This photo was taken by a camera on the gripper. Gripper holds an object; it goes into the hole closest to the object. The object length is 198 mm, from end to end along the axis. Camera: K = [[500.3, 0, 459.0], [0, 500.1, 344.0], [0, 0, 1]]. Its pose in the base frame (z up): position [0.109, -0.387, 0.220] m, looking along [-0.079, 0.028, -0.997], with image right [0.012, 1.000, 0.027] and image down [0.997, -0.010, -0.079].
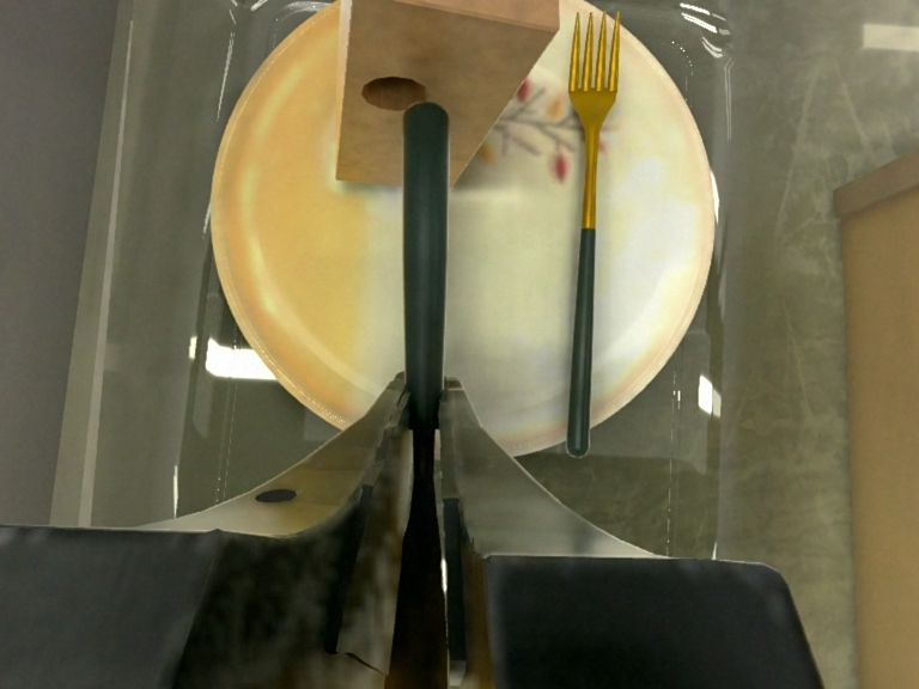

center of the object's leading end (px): x=426, y=107
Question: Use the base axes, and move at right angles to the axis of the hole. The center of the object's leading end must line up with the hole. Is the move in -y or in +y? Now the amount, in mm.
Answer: -y, 9 mm
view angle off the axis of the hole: 59.1°
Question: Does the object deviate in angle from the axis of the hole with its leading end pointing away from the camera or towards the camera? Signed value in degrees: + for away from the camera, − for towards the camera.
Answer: 3.5
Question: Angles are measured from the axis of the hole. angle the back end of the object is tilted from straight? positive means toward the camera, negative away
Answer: +3.5°
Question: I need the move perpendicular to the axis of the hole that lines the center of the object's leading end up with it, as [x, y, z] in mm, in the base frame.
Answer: [0.0, -8.8, -1.5]
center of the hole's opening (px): x=395, y=94
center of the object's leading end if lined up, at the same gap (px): x=395, y=110
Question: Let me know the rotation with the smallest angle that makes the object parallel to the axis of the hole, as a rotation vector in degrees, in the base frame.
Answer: [0, 4, 1]
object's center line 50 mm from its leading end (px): x=424, y=279
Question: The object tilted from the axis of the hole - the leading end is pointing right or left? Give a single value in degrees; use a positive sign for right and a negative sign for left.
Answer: 1.0
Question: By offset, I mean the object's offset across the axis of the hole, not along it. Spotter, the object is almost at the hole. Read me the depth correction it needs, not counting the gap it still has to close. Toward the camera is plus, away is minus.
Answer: -2 mm
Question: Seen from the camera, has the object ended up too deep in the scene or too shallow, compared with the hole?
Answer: Too shallow
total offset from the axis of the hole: 9 mm
